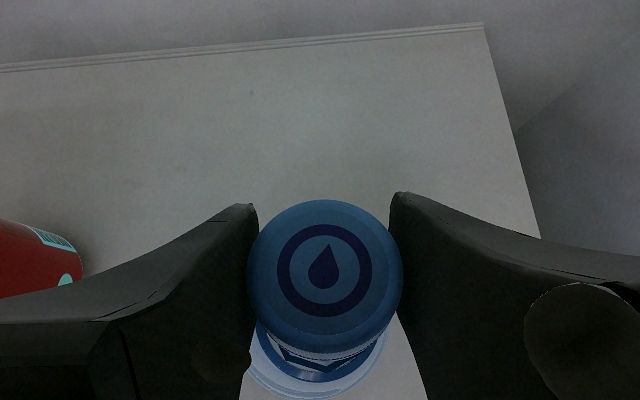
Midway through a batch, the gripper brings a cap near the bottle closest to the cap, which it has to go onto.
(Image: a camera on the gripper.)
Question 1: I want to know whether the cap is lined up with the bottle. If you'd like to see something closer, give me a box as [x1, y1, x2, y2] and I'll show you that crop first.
[190, 130, 460, 400]
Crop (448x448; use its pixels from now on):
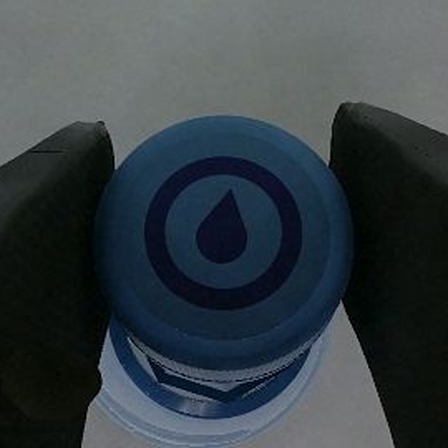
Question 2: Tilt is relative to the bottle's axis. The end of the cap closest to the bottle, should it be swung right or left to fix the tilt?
It should be swung left.
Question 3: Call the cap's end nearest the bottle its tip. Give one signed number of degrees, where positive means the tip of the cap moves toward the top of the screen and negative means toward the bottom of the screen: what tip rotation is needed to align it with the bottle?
10
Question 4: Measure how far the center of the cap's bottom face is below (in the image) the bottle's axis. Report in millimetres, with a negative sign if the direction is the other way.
-6.1
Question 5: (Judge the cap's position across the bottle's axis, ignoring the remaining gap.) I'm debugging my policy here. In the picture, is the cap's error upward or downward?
Upward
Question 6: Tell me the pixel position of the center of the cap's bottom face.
(223, 257)
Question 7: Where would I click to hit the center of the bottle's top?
(217, 305)
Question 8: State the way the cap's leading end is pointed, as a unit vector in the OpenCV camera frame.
[0.01, 0.43, 0.90]
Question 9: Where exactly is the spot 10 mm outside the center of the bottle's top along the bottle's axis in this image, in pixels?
(222, 306)
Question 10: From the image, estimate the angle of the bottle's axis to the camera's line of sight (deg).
3°
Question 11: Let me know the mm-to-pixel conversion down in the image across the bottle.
7.5
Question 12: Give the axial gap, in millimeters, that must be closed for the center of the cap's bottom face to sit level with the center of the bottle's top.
Unclear from nearly end-on: roughly 3 to 14 mm. A side view would help.
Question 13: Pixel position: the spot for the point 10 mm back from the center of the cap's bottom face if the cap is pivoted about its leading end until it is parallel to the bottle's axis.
(228, 252)
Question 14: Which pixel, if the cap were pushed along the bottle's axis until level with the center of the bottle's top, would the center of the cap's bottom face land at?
(220, 260)
